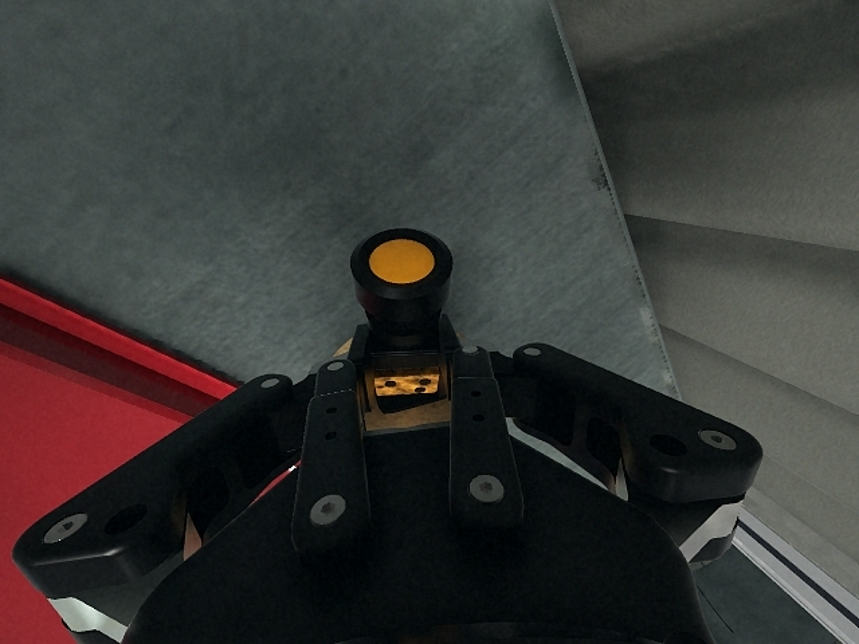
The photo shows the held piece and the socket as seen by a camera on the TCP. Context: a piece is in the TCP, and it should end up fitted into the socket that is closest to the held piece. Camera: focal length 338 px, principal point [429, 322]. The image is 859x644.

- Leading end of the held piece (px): [405, 363]
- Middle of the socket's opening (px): [406, 374]
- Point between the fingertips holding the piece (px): [404, 339]
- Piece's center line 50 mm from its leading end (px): [403, 298]
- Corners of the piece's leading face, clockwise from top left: [377, 336], [431, 334], [437, 392], [376, 396]
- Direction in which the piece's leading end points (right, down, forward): [-0.04, 0.59, 0.81]
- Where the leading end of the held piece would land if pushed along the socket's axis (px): [406, 382]
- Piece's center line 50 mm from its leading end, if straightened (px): [399, 278]
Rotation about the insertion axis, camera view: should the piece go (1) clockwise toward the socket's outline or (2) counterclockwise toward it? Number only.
2
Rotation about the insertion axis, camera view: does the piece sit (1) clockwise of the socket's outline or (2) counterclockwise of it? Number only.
1
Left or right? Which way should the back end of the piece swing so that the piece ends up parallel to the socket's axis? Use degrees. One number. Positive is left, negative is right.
1
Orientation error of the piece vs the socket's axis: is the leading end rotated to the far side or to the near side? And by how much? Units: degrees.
Far side, 13°
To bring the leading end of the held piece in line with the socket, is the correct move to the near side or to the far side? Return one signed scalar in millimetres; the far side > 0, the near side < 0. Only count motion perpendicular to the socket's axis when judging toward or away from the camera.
5
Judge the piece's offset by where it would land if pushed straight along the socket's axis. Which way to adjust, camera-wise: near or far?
Far.
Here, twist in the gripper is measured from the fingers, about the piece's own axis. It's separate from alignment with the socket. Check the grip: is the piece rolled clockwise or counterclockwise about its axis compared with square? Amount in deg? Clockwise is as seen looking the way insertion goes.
Clockwise, 2°
